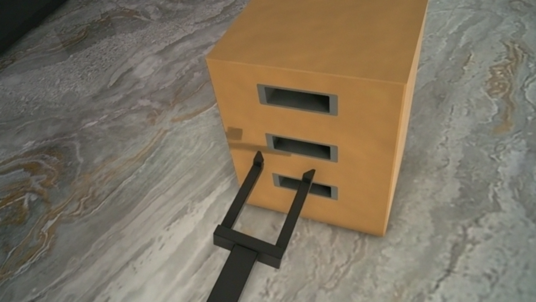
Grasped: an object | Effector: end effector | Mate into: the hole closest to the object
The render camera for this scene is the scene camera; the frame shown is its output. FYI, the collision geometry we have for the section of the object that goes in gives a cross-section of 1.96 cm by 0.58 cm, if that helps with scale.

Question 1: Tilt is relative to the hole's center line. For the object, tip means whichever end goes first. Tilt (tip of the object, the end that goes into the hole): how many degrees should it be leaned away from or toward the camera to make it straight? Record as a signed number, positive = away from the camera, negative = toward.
-4°
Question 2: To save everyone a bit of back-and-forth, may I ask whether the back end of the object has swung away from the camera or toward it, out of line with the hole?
Toward
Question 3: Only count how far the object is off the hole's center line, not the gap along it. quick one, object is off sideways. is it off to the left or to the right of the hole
to the left
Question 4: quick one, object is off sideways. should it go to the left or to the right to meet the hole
to the right
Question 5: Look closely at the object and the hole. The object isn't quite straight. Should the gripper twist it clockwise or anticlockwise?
anticlockwise
